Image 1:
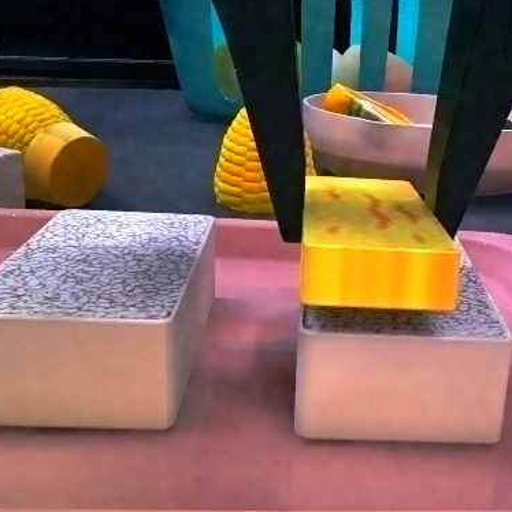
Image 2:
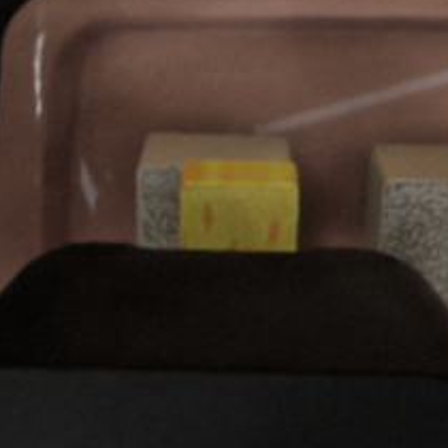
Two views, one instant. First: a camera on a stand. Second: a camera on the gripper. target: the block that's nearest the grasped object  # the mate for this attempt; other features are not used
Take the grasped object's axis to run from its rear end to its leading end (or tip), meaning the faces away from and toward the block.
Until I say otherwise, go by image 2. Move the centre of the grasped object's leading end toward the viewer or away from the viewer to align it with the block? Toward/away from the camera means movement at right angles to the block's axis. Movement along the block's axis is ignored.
Away

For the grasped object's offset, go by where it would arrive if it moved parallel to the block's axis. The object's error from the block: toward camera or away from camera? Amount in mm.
Toward camera, 2.4 mm.

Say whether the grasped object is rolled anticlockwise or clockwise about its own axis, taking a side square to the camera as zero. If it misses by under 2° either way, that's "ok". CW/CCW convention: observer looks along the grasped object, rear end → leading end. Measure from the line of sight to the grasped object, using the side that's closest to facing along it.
ok

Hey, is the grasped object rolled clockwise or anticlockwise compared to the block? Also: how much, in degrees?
1° anticlockwise

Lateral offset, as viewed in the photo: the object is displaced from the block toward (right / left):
Right

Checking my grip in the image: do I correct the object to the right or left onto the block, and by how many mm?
Left, 6.2 mm

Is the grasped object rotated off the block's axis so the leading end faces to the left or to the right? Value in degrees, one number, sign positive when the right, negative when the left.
0

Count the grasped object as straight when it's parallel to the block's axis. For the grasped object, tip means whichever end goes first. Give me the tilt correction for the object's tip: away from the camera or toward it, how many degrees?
Away from the camera, 4°

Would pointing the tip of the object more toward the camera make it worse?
Yes

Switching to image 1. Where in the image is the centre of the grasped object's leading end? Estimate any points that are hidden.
(364,256)

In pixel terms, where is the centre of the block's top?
(393,268)

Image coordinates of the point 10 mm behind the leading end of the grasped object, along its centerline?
(367,207)

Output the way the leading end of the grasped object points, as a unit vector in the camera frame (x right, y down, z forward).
[-0.07, 0.97, 0.24]

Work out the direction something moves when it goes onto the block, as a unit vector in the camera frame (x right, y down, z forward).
[-0.06, 0.95, 0.31]

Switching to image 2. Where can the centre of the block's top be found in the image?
(211,298)

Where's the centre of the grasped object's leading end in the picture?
(237,299)

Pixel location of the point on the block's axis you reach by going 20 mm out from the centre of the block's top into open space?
(208,353)

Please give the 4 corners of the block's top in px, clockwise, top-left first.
(134,164), (295,169), (281,421), (135,416)

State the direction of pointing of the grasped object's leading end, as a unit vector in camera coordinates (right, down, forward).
[0.02, -0.32, 0.95]

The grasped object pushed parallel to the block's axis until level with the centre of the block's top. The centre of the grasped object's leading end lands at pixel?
(237,291)

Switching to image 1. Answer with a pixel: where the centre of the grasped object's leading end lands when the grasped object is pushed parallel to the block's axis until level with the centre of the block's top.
(363,270)

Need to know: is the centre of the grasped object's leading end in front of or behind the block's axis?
In front
